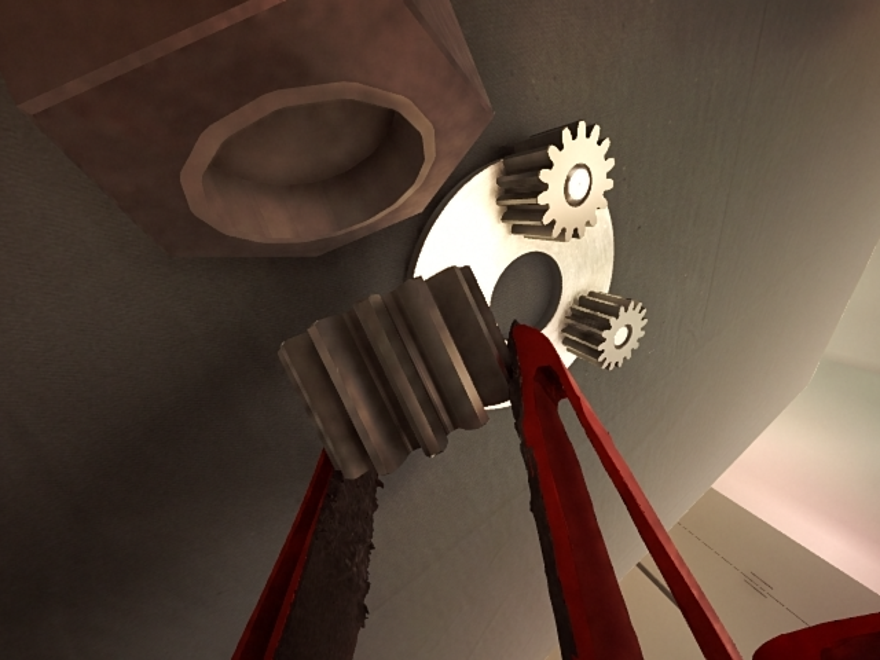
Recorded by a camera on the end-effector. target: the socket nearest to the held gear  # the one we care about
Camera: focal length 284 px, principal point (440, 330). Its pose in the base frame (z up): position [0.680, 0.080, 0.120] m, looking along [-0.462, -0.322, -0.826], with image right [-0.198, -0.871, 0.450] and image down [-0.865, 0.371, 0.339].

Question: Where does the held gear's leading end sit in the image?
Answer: (379, 308)
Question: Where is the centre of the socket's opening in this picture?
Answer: (329, 188)
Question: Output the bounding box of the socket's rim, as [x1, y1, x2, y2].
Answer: [202, 99, 424, 238]
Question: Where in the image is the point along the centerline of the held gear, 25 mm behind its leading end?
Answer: (429, 411)
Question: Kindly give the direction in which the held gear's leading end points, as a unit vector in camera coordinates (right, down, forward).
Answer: [-0.42, -0.90, -0.04]
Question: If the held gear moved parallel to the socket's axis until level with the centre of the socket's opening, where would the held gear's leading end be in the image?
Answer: (329, 188)
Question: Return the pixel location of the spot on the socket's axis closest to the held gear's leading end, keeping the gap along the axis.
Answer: (379, 308)
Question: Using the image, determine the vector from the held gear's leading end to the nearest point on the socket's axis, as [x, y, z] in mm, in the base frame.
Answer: [0.0, 0.0, -0.1]
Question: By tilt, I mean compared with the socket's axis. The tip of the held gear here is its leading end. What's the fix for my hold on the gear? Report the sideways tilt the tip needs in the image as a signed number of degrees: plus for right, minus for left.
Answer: 3°
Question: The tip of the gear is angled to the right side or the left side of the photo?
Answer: It is angled to the left side.
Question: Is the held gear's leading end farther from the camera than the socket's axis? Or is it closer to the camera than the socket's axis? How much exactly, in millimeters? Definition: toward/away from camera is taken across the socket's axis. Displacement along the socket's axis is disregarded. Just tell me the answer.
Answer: Closer, 0.1 mm
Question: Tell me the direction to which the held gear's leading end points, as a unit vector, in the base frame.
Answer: [0.89, 0.05, -0.46]
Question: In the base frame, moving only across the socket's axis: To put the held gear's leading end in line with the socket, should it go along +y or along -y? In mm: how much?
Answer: 0.0 mm
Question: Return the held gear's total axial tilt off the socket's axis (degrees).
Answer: 3 degrees
